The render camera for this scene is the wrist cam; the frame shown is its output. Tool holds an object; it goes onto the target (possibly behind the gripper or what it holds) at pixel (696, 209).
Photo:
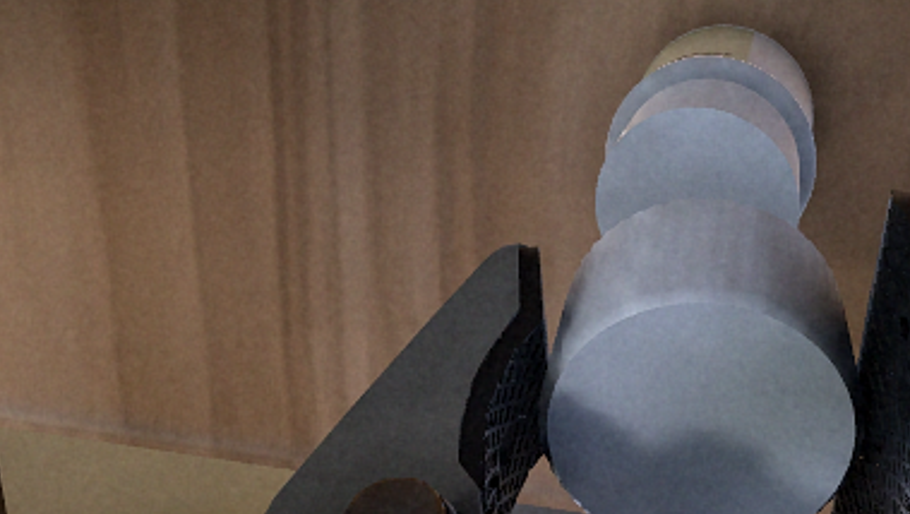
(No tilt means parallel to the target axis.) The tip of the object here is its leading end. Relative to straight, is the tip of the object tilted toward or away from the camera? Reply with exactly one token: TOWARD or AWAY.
TOWARD
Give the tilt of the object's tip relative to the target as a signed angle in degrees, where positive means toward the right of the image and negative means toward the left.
-5°
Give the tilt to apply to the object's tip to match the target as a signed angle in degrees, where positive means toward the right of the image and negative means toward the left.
+5°
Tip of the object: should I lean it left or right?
Right.
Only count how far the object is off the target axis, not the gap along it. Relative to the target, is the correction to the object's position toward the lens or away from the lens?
Toward the lens
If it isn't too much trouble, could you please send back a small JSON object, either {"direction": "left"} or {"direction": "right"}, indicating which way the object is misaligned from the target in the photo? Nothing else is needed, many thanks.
{"direction": "right"}
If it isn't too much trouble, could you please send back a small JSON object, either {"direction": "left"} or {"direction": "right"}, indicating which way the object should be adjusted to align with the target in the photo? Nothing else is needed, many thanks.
{"direction": "left"}
